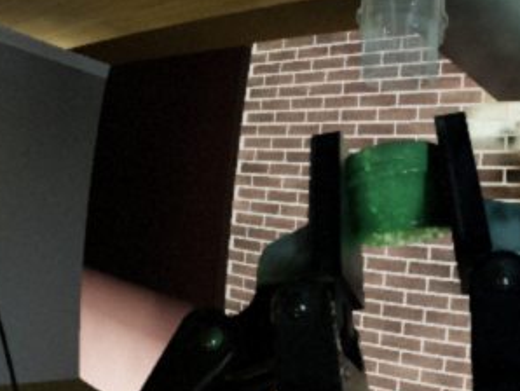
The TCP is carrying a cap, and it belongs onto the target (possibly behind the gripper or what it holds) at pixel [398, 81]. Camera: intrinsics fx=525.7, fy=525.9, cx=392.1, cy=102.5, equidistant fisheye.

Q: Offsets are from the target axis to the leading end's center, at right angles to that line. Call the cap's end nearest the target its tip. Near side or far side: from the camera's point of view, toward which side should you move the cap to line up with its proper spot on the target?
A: Far side
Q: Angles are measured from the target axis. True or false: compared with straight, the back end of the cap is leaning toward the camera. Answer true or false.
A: true
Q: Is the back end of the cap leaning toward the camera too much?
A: Yes
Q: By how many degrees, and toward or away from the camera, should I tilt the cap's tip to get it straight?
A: 12 degrees, toward the camera.
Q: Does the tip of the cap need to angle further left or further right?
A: Further right
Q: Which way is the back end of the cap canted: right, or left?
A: It's canted right.
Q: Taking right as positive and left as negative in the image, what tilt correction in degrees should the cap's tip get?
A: 11°
